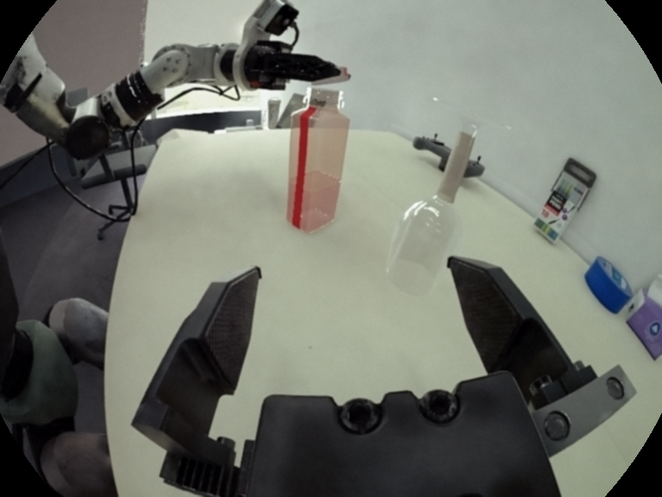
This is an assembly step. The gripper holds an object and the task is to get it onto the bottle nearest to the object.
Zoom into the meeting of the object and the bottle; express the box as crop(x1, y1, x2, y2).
crop(280, 30, 380, 130)
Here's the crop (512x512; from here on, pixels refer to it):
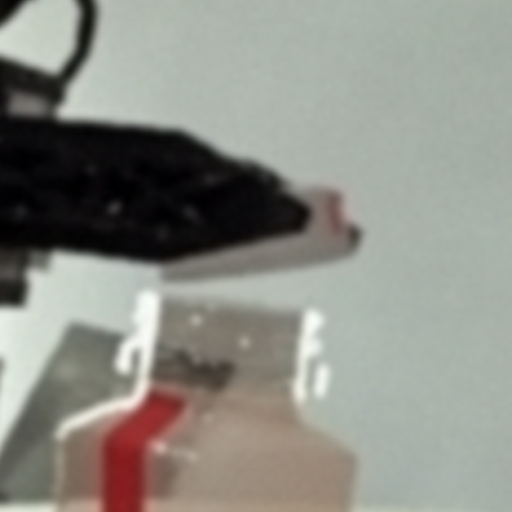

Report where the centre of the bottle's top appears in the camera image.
[232, 302]

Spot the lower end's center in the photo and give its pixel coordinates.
[256, 268]

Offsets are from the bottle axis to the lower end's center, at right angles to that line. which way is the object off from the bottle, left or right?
right

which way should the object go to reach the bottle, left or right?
left

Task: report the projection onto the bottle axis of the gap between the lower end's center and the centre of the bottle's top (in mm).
7.7

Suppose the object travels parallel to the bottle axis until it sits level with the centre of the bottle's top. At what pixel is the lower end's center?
[251, 302]

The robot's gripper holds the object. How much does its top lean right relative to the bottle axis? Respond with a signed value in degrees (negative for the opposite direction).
-16

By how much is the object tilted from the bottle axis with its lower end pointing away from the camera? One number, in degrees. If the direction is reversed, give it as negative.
-7

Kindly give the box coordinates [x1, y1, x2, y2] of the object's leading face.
[160, 253, 353, 284]

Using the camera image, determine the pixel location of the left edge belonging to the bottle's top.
[144, 293]

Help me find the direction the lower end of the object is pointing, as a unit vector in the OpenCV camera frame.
[0.14, 0.84, 0.52]
